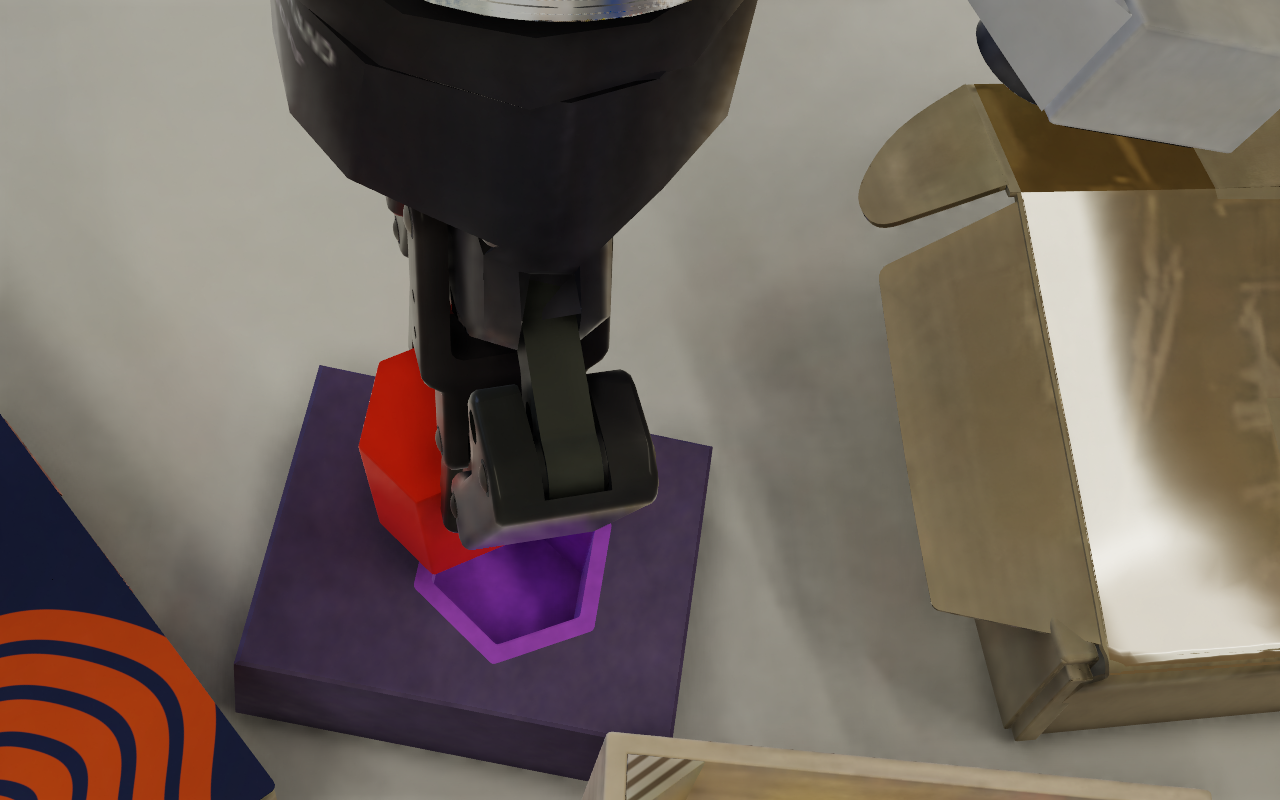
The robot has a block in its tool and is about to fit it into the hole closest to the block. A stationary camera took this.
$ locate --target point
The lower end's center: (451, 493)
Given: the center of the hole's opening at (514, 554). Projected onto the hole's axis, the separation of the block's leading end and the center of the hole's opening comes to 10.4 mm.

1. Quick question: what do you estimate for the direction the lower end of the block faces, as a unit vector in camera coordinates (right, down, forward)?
[-0.01, 0.47, 0.88]
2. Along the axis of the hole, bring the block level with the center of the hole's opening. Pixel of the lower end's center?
(447, 515)
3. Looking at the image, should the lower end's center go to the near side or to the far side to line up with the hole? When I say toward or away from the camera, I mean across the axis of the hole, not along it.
near side
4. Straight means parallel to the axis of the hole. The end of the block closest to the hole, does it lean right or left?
It leans right.
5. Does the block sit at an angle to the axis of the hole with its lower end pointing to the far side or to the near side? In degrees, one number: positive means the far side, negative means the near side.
+6
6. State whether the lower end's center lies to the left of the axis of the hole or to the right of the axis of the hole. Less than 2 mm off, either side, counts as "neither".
left
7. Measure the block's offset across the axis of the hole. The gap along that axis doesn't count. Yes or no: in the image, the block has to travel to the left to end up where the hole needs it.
No
